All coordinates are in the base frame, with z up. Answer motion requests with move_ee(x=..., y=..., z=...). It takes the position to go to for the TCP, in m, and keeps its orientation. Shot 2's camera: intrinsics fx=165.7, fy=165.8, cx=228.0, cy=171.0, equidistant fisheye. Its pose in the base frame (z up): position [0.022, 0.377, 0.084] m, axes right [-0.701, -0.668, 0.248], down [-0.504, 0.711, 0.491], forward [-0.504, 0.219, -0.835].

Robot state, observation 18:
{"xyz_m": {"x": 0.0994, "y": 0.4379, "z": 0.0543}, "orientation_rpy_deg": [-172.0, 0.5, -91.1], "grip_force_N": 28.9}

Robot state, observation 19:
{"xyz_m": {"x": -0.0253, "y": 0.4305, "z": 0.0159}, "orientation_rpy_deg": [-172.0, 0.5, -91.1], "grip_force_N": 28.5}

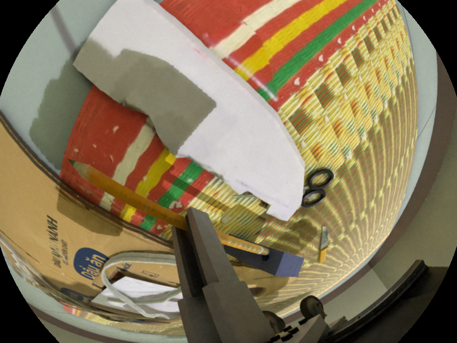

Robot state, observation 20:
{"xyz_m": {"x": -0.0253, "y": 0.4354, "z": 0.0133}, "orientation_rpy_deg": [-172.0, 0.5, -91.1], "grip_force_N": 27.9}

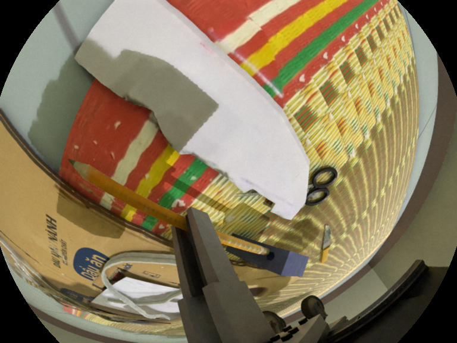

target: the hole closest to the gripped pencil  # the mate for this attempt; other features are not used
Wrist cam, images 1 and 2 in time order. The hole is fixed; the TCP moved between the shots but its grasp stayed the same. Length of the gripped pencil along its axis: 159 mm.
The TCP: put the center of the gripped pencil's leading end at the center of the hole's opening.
move_ee(x=-0.0280, y=0.4353, z=0.0178)
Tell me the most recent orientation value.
[-172.0, 0.5, -91.1]
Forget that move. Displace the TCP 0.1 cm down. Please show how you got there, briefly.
Now at {"x": -0.0253, "y": 0.4354, "z": 0.0133}
Move by {"x": 0.0000, "y": 0.0000, "z": -0.0010}
x: -0.0253 + 0.0000 = -0.0253
y: 0.4354 + 0.0000 = 0.4354
z: 0.0133 - 0.0010 = 0.0123
=> move_ee(x=-0.0253, y=0.4354, z=0.0123)
